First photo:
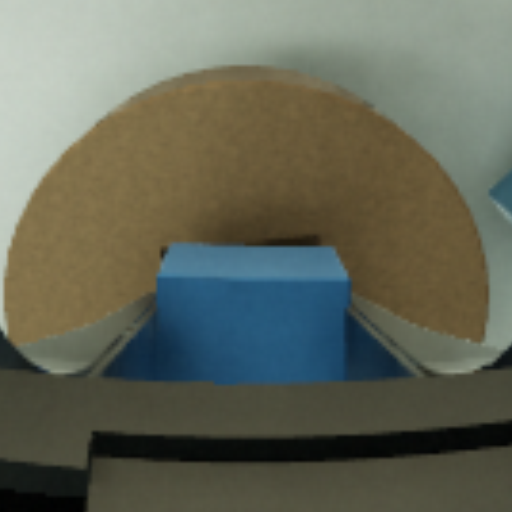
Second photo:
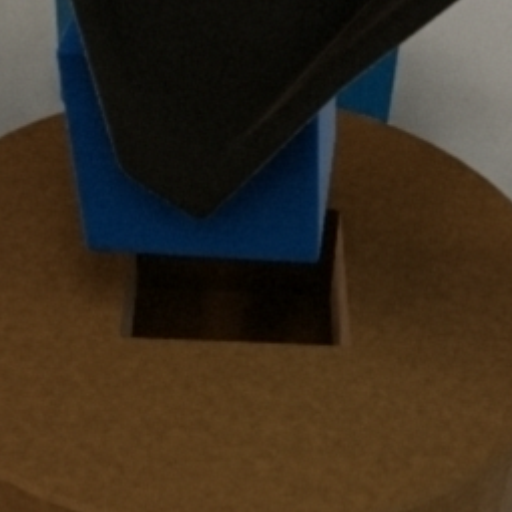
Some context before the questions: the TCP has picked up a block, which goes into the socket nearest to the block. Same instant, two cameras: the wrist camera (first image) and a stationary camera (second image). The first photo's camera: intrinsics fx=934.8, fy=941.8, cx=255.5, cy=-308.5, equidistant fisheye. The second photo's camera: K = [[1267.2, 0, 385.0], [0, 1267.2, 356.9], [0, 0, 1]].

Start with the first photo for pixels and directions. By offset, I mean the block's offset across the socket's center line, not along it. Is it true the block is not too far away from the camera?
Yes

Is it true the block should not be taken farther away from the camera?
No

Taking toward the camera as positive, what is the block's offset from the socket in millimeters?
3.2 mm

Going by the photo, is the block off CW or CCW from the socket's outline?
It's off 7° CW.

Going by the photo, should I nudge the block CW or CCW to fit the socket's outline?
Nudge it 7° CCW.

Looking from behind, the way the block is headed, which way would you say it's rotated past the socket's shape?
Clockwise.

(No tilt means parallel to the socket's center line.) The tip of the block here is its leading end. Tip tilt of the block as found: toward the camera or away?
As found, the tip is tilted 5° away from the camera.

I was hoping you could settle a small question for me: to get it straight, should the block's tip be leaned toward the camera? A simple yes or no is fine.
Yes

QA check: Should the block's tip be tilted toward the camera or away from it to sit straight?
The tip should be tilted 5° toward the camera.
